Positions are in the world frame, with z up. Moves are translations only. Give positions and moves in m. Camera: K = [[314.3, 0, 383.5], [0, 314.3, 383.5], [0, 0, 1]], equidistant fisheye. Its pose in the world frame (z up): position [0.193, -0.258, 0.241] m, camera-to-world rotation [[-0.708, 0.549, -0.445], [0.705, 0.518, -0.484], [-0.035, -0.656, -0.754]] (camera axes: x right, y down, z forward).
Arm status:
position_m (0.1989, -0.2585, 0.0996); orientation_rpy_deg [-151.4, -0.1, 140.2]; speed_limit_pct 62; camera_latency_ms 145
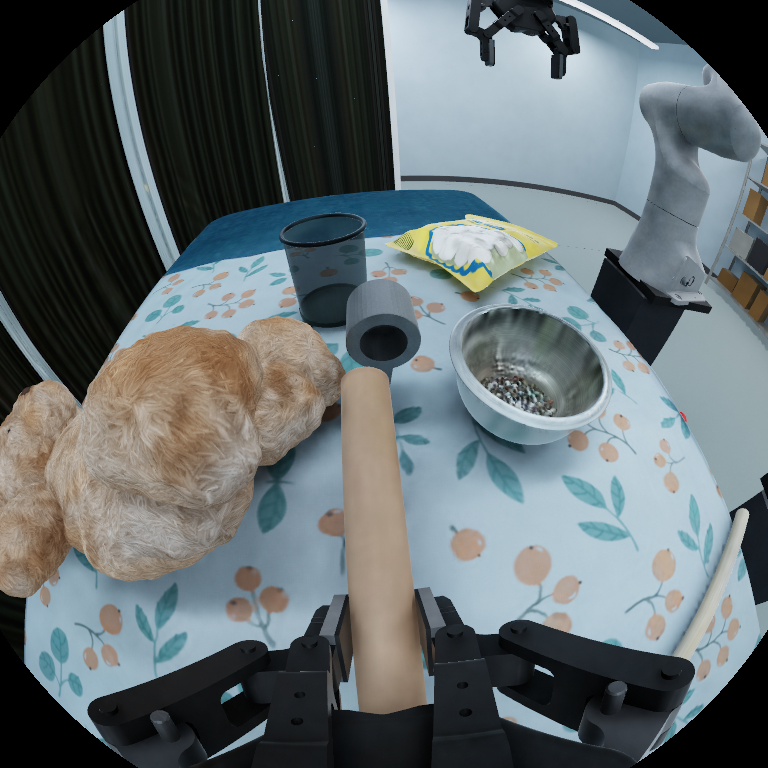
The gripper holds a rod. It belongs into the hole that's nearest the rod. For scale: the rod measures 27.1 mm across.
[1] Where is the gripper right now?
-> (0.1989, -0.2585, 0.0996)
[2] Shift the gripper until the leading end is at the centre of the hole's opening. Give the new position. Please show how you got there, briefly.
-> Now at (0.1989, -0.2585, 0.0996)
Move by (-0.0313, -0.0164, -0.0021)
x: 0.1989 - 0.0313 = 0.1676
y: -0.2585 - 0.0164 = -0.2749
z: 0.0996 - 0.0021 = 0.0975
Answer: (0.1676, -0.2749, 0.0975)
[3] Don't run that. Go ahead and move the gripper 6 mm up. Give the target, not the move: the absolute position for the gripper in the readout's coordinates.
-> (0.1989, -0.2585, 0.1056)
